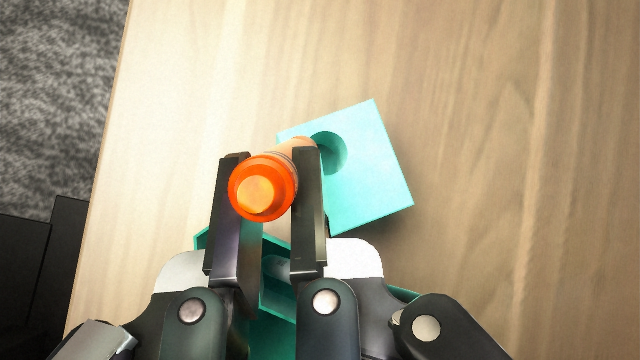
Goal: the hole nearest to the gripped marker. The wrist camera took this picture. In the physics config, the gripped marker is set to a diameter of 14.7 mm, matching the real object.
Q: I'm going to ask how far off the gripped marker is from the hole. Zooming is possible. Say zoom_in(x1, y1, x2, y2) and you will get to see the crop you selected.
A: zoom_in(220, 70, 360, 210)
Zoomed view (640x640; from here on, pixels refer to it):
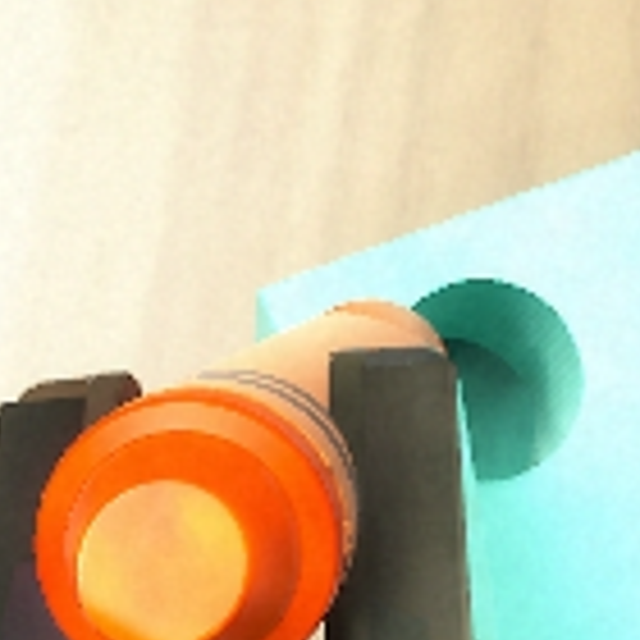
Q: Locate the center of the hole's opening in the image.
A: x=482, y=380
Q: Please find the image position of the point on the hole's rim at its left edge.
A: x=379, y=378
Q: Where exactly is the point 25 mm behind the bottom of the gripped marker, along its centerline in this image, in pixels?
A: x=347, y=399
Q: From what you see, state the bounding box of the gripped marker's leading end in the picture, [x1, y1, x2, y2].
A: [293, 298, 450, 455]
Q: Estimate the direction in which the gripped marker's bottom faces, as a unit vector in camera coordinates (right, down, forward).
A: [0.05, -0.12, 0.99]
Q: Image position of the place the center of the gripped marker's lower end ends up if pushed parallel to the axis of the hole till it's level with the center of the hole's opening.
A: x=369, y=383
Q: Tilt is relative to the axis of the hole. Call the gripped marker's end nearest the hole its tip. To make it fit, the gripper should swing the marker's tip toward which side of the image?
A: Left
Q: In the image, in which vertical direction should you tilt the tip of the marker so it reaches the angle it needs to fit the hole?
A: Down
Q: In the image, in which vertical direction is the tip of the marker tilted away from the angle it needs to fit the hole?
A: Up
